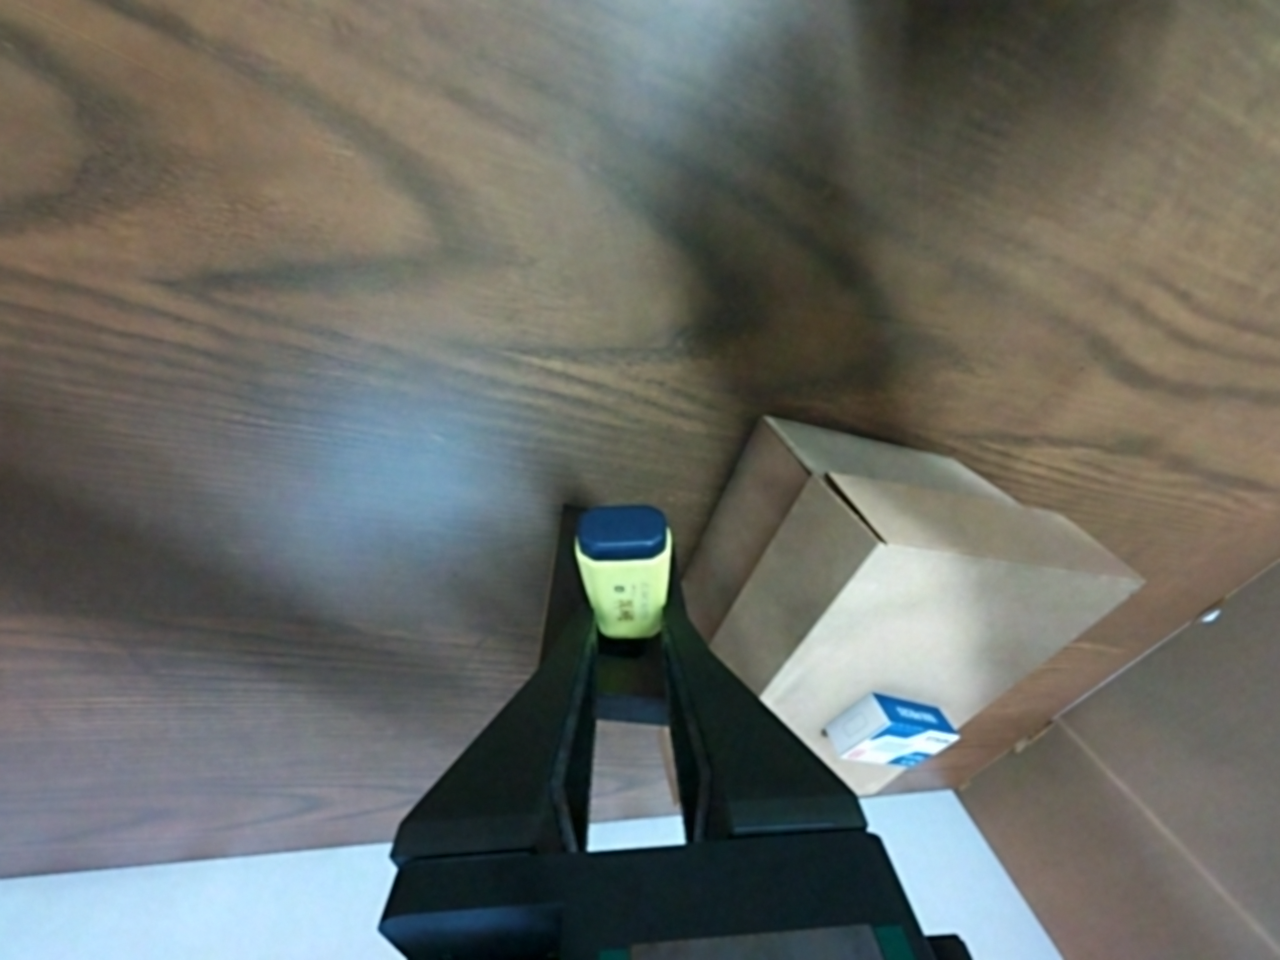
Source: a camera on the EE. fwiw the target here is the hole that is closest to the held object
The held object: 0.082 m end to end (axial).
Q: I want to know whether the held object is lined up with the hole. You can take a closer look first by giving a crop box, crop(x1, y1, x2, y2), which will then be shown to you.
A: crop(530, 440, 820, 730)
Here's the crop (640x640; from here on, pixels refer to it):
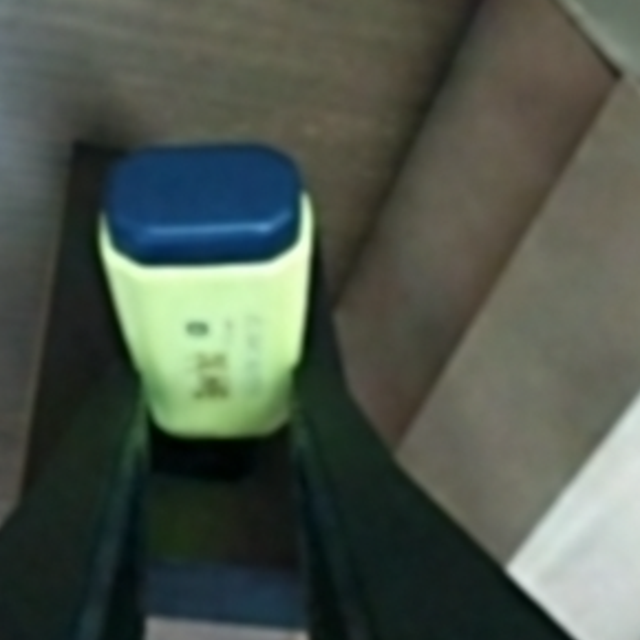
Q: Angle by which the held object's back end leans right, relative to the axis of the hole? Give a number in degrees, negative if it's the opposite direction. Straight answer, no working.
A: -7
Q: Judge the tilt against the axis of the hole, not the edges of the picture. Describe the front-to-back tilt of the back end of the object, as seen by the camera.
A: Leaning toward the camera
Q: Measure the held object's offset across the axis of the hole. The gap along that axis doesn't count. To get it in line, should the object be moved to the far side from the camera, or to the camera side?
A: To the camera side, 2.3 mm.
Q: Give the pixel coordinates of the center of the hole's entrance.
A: [186, 438]
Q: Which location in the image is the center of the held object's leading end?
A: [221, 396]
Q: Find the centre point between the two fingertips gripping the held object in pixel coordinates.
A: [218, 376]
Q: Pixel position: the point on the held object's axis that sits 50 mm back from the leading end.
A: [212, 298]
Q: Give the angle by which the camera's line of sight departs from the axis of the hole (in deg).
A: 39 deg
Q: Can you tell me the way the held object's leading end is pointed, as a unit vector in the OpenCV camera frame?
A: [0.00, 0.53, 0.85]
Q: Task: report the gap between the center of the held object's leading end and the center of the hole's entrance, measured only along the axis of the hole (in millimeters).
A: 10.8 mm
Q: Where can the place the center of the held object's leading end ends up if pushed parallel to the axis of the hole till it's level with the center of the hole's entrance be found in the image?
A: [205, 435]
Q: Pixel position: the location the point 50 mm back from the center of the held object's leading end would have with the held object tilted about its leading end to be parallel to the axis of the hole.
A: [318, 175]
